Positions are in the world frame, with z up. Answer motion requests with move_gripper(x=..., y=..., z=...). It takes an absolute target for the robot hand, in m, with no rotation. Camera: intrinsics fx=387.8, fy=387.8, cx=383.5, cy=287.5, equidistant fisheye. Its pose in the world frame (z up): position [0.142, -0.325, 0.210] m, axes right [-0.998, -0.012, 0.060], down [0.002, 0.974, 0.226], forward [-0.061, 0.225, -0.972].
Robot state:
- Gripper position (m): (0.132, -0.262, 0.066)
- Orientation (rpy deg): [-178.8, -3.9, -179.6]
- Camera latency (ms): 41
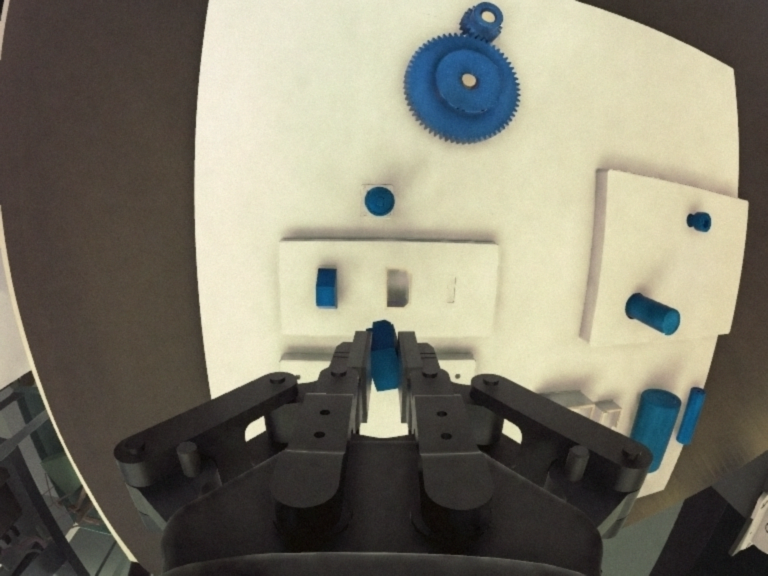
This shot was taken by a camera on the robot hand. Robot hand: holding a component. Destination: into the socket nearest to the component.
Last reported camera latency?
41 ms
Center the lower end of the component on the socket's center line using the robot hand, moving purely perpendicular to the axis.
move_gripper(x=0.124, y=-0.277, z=0.066)
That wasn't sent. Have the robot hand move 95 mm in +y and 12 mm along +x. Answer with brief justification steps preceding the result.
Now at (0.132, -0.262, 0.066)
Move by (0.012, 0.095, 0.000)
x: 0.132 + 0.012 = 0.144
y: -0.262 + 0.095 = -0.167
z: 0.066 + 0.000 = 0.066
Answer: move_gripper(x=0.144, y=-0.167, z=0.066)
